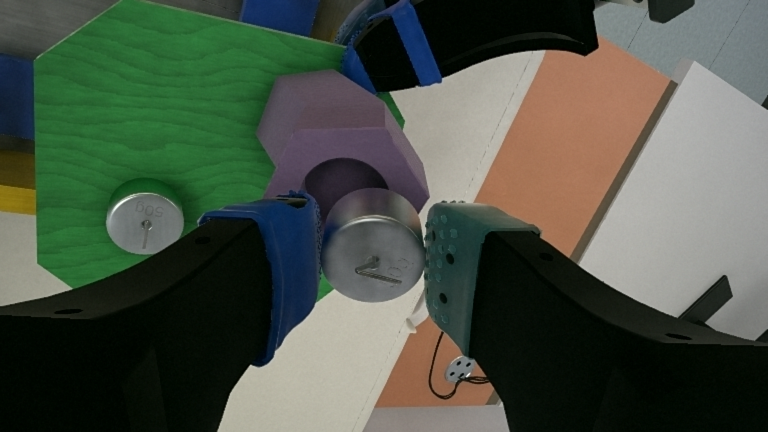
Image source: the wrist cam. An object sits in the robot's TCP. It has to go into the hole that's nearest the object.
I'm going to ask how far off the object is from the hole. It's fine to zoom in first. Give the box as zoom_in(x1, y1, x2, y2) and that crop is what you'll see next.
zoom_in(220, 10, 490, 280)
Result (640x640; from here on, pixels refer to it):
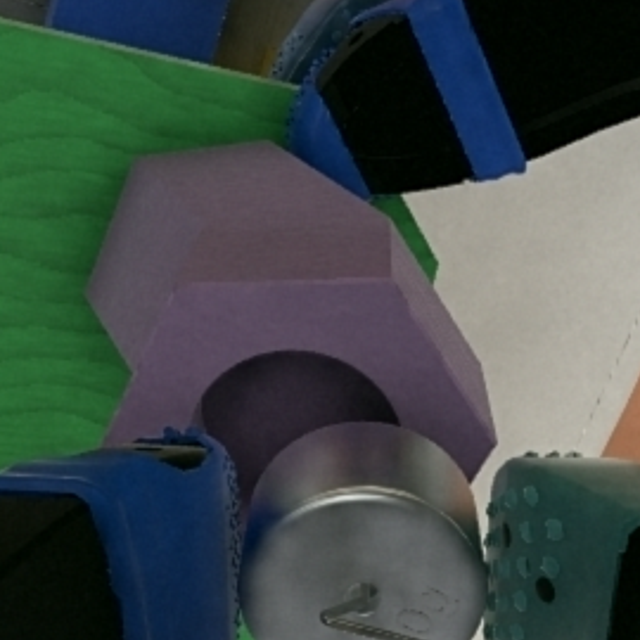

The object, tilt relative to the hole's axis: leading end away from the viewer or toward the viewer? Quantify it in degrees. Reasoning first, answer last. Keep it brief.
If it were straight, the object would be seen about 29° from end-on
It's seen about 31° from end-on
Its rear end leans 31 - 29 = 2° away from the viewer, so its leading end points toward the viewer
=> 2° toward

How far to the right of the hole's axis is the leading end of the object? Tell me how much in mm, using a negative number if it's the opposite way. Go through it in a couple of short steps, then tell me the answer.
Leading end at (363, 520), hole at (295, 451)
Gap along the axis ≈ 13.0 mm
Pushed straight in, it lands at (364, 467)
Its miss has a component of 69.5 px to the right
Scale that way ≈ 8.51 px/mm
Offset = 69.5 / 8.51 = 8.2 mm
=> 8.2

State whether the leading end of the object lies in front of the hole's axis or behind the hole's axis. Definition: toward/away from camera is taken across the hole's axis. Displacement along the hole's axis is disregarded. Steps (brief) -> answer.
Leading end at (363, 520), hole at (295, 451)
Gap along the axis ≈ 13.0 mm
Pushed straight in, it lands at (364, 467)
Its miss has a component of 9.8 px away from the viewer
Scale that way ≈ 7.61 px/mm
Offset = 9.8 / 7.61 = 1.3 mm
=> Behind

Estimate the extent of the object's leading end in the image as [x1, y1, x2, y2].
[249, 418, 476, 614]

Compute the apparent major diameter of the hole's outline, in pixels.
217

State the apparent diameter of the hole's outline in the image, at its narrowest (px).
193

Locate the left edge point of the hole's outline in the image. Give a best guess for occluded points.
(187, 442)

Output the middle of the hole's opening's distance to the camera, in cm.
13.8 cm

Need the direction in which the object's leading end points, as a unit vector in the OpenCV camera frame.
[-0.02, -0.49, 0.87]

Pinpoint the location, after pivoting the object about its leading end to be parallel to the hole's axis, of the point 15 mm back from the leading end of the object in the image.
(361, 596)

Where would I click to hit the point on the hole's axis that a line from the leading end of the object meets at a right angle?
(288, 504)
